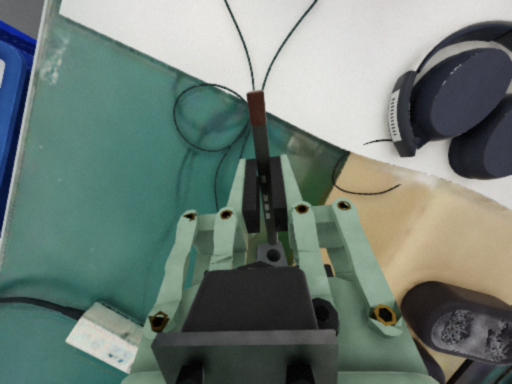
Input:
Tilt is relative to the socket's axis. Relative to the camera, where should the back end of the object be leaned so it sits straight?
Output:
Toward the camera

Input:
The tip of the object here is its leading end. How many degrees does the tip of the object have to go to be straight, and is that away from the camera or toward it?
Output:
4°, away from the camera

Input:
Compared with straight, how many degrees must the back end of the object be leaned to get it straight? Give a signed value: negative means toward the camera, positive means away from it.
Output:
-4°

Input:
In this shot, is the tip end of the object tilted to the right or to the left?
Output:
It's tilted to the right.

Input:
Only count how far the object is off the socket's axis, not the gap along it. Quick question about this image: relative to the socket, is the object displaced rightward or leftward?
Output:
It's displaced leftward.

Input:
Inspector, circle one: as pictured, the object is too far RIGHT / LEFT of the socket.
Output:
Left
